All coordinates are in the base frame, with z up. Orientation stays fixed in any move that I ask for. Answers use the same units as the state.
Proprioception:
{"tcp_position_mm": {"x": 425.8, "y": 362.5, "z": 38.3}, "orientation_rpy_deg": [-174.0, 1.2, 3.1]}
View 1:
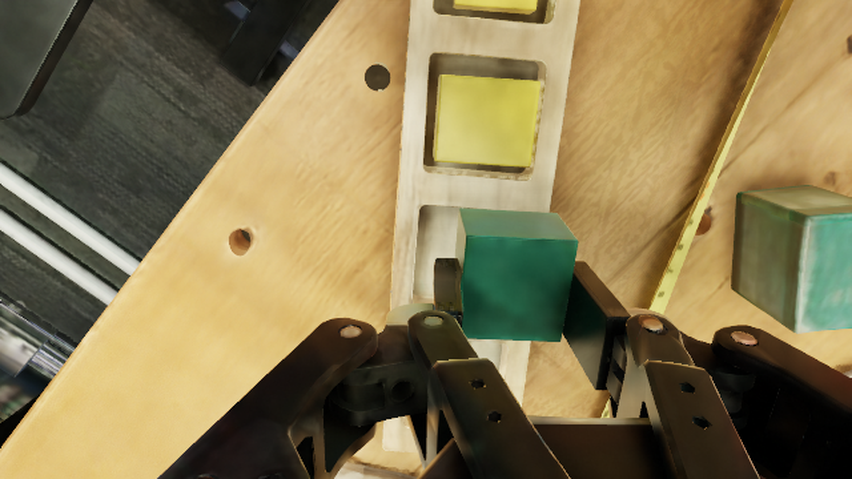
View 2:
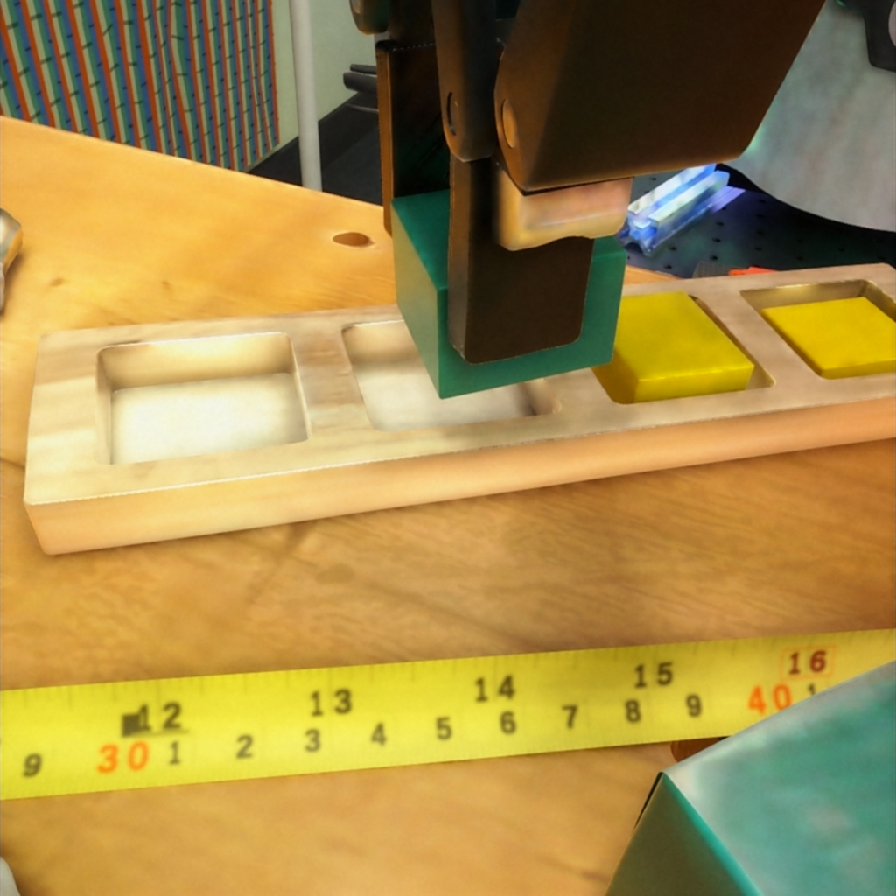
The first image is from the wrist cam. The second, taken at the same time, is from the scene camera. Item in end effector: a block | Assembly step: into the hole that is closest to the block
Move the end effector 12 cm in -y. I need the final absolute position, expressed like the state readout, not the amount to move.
{"x": 425.8, "y": 242.5, "z": 38.3}
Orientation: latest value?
[-174.0, 1.2, 3.1]
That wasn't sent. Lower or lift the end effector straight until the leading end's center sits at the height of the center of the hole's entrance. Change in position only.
{"x": 0.0, "y": 0.0, "z": -14.3}
